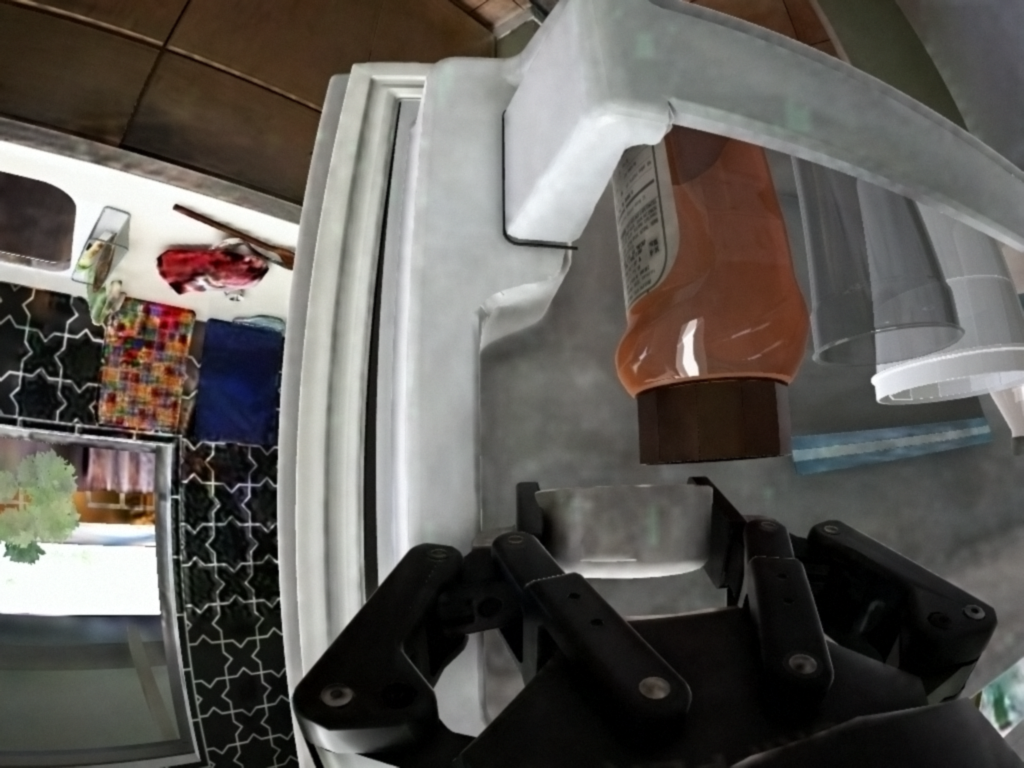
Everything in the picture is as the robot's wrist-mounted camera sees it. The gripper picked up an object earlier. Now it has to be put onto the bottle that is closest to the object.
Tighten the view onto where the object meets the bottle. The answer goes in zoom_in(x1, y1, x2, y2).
zoom_in(360, 208, 920, 768)
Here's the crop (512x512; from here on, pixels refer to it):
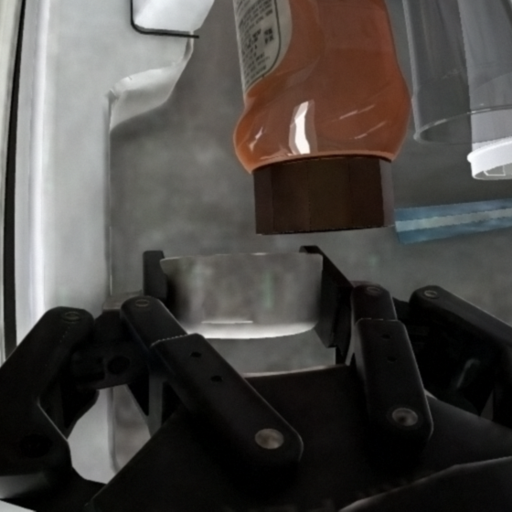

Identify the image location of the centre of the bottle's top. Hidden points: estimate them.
[324, 231]

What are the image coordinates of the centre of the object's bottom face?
[241, 259]

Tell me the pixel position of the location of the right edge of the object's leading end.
[322, 255]

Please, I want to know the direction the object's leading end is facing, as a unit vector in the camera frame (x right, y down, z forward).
[0.01, -0.96, 0.27]

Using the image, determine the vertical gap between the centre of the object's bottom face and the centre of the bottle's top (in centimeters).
0.8 cm

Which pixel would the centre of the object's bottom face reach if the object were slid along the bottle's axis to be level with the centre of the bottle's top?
[240, 235]

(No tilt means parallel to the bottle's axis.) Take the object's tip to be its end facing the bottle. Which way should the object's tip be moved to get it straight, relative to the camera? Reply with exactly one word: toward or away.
toward
